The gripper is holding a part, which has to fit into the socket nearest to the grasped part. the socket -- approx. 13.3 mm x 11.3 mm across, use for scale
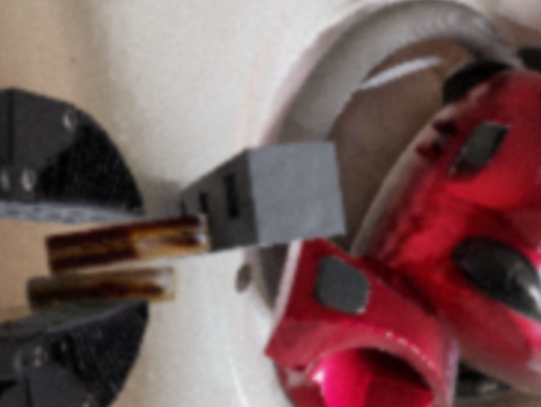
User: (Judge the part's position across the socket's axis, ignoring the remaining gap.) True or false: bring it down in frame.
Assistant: False
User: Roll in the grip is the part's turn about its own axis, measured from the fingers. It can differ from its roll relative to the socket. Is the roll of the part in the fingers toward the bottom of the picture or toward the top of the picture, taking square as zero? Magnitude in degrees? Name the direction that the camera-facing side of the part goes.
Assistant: Hard to tell from this view: probably between 12.0° up and 27.0° down. A closer look or another angle would help.
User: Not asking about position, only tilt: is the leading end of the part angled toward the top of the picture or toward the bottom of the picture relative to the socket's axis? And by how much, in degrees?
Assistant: down, 0.7°
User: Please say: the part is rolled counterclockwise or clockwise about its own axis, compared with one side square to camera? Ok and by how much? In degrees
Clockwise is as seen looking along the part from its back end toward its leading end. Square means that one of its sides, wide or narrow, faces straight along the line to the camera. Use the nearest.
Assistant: Hard to tell from this view: probably between 11.0° clockwise and 28.0° counterclockwise. A closer look or another angle would help.
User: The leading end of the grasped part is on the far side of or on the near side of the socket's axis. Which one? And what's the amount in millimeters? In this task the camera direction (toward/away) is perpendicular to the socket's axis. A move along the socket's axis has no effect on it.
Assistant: Unclear from this view: somewhere between 15 mm to the near side and 2 mm to the far side. I'd look again from closer, or from another side.
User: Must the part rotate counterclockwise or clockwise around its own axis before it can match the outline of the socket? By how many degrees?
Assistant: Unclear from this view: somewhere between 30.0° clockwise and 9.0° counterclockwise. I'd look again from closer, or from another side.
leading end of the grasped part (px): (205, 233)
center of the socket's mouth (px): (204, 208)
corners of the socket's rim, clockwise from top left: (198, 192), (205, 187), (210, 226), (203, 228)
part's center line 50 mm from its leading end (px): (58, 254)
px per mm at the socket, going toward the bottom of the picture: 2.9
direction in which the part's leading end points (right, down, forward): [0.90, -0.17, 0.41]
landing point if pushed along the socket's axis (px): (212, 232)
